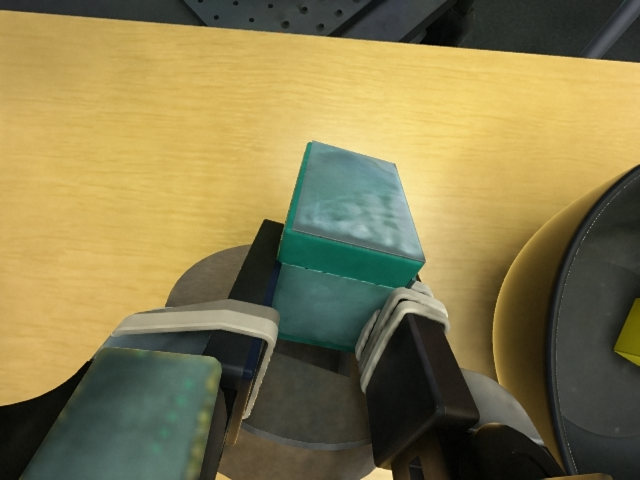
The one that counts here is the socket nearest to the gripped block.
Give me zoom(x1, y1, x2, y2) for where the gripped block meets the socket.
zoom(80, 170, 390, 480)
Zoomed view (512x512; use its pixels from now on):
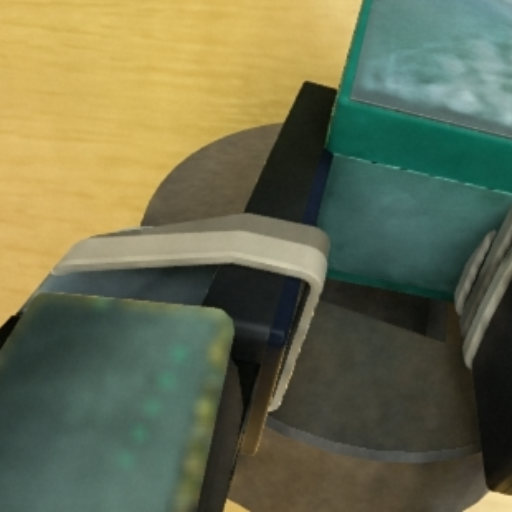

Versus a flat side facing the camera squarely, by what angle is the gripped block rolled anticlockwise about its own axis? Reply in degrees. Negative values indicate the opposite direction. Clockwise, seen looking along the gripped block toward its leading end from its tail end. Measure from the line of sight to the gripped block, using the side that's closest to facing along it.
12

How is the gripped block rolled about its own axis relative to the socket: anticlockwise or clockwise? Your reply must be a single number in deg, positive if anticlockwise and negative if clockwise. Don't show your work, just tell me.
9

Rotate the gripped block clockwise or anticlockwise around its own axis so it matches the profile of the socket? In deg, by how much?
Clockwise, 9 degrees

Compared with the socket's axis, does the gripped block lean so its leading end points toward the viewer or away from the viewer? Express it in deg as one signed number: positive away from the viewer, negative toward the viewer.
16

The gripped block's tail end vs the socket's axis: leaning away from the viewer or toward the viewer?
Toward

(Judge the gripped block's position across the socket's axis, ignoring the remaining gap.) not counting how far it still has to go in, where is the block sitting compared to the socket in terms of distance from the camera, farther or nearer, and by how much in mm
farther, 1.8 mm

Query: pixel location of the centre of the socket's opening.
(377, 223)

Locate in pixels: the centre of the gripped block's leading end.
(390, 193)

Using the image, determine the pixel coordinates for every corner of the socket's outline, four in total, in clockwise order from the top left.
(335, 149), (454, 188), (445, 343), (256, 278)

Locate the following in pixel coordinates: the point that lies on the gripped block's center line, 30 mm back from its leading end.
(438, 70)

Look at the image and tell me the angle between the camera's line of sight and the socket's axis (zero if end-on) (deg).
52 degrees

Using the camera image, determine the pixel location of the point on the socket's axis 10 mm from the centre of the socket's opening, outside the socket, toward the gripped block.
(391, 181)

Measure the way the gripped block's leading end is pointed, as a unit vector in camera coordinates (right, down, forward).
[-0.25, 0.72, 0.65]

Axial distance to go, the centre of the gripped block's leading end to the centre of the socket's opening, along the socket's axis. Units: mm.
6.4 mm

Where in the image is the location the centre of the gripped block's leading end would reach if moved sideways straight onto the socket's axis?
(386, 197)

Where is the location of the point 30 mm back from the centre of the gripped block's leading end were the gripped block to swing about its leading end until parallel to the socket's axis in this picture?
(439, 47)

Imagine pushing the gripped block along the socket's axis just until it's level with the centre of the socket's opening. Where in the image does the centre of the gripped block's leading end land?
(381, 219)
